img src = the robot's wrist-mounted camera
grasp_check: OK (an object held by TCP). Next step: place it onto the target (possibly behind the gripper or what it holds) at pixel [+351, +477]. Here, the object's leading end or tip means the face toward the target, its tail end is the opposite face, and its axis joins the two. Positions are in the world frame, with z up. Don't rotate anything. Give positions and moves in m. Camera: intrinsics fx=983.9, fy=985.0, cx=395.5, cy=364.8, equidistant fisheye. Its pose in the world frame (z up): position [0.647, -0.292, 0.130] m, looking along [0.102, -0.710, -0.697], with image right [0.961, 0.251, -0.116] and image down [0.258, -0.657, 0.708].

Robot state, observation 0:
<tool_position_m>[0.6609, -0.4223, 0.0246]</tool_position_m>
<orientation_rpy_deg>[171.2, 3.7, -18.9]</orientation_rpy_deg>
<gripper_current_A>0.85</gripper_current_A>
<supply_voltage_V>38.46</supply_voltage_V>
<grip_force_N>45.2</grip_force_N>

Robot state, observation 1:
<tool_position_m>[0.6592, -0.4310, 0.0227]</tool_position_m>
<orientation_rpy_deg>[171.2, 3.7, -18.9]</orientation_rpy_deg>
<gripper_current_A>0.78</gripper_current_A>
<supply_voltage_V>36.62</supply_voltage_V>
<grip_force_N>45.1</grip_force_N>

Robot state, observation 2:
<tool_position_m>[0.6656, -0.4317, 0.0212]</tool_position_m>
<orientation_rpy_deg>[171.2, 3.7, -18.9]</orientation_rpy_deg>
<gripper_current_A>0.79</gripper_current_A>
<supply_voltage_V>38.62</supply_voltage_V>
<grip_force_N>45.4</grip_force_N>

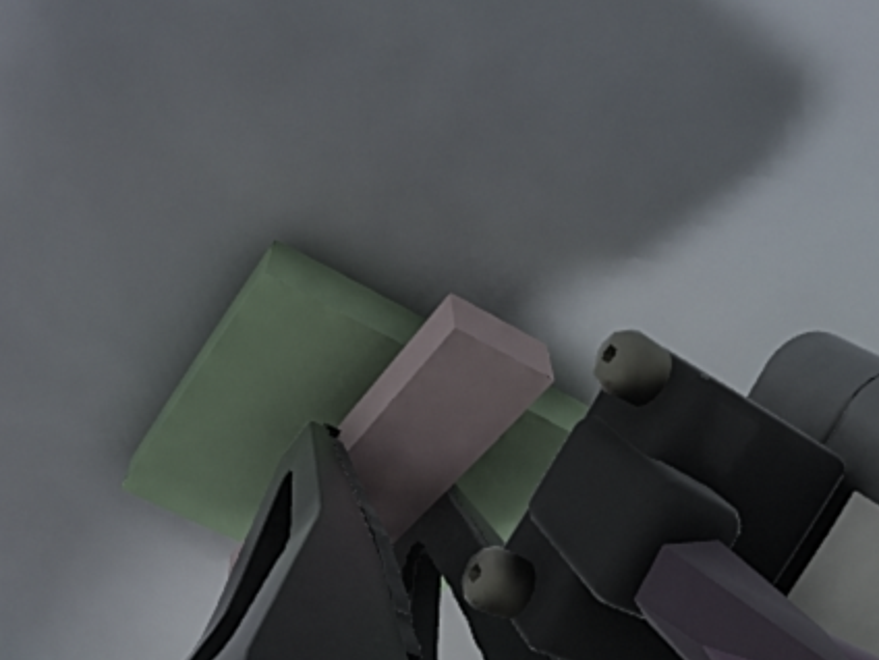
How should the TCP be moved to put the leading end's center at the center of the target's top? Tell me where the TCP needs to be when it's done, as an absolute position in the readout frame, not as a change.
[0.6644, -0.4500, 0.0117]
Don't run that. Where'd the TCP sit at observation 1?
[0.6592, -0.4310, 0.0227]
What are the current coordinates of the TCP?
[0.6656, -0.4317, 0.0212]
